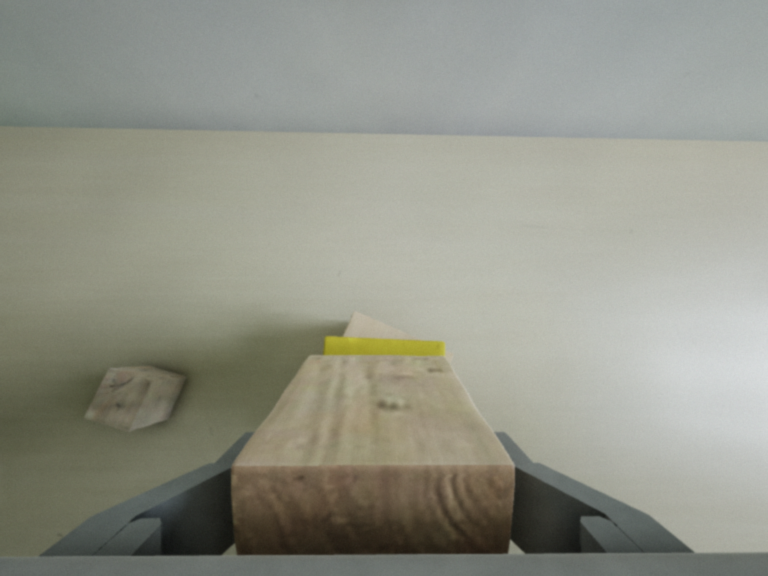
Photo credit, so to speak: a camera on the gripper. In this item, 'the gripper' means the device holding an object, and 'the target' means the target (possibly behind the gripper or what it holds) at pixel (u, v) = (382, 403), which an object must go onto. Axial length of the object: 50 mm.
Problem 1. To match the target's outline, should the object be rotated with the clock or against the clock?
with
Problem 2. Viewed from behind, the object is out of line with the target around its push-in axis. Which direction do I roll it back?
Clockwise
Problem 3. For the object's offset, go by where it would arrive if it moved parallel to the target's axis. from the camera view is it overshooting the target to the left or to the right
to the left
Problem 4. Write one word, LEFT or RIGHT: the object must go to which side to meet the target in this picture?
RIGHT
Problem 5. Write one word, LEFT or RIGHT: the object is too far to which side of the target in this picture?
LEFT
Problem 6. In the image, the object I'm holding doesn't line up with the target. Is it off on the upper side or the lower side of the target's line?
lower
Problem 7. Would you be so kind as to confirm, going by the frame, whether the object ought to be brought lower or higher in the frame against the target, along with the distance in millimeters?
Higher, 1 mm
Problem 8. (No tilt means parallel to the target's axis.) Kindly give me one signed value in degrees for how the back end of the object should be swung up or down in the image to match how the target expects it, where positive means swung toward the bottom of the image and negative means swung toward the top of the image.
-21°
